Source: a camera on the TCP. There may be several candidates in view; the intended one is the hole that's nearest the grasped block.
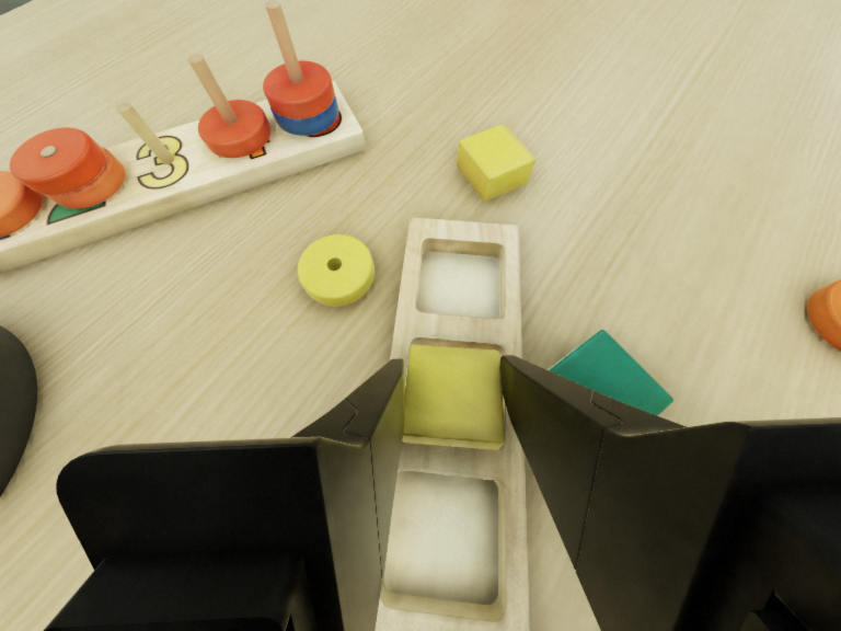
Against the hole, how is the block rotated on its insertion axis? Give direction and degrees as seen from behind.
Anticlockwise 2°
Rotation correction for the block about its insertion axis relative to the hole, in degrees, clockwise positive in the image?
+2
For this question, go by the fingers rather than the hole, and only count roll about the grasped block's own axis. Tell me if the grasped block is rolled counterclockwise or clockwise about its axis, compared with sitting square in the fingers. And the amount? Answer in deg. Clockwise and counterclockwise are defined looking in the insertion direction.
Clockwise, 6°
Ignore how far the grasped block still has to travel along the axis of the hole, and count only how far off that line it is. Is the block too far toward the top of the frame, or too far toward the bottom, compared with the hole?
Too far toward the bottom
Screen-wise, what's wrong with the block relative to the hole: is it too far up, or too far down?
It's too far down on the screen.
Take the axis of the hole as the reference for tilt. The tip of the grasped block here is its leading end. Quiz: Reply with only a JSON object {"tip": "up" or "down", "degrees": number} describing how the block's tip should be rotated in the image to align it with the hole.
{"tip": "up", "degrees": 11}
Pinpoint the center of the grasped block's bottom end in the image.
(451, 400)
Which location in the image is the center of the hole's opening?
(454, 387)
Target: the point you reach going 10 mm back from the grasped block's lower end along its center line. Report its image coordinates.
(453, 389)
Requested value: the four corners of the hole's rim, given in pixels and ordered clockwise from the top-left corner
(410, 336), (505, 344), (505, 447), (398, 435)
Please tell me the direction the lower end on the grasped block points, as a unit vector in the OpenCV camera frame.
[-0.01, 0.56, 0.83]
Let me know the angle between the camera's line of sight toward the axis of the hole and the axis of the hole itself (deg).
12°
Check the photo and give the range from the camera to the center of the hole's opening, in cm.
13.1 cm
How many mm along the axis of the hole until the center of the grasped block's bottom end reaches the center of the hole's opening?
Can't tell exactly from nearly end-on: probably 1 to 15 mm. A side view would help.
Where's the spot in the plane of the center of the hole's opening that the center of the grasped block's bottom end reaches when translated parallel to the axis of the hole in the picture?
(449, 404)
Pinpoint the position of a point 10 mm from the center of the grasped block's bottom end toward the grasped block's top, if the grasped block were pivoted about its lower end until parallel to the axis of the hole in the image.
(453, 395)
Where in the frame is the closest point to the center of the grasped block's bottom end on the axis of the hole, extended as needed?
(457, 381)
